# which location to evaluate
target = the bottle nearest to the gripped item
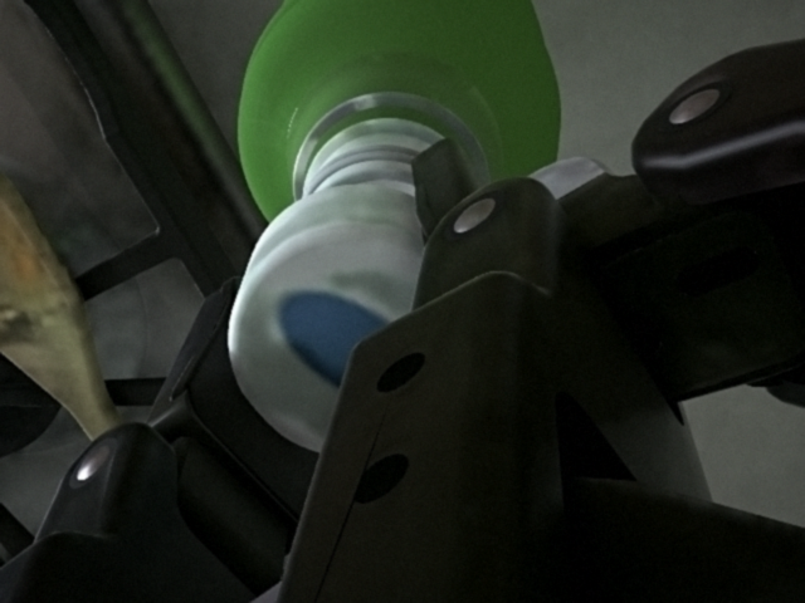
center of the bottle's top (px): (383, 251)
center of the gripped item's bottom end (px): (361, 295)
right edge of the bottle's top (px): (469, 263)
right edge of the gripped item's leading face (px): (474, 308)
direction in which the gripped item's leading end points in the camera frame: [-0.01, -0.39, 0.92]
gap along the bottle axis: 16.7 mm
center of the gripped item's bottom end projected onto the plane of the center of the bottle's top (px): (369, 242)
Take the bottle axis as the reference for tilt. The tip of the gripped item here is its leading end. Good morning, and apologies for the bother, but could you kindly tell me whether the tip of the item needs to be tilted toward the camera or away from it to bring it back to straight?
Toward
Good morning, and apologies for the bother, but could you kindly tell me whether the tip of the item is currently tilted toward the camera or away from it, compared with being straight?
Away
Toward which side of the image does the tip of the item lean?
Left
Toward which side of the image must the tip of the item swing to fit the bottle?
Right
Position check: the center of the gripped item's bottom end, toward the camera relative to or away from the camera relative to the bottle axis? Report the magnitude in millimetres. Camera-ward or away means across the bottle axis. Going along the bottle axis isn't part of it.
toward, 1.1 mm
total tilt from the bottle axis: 6 degrees
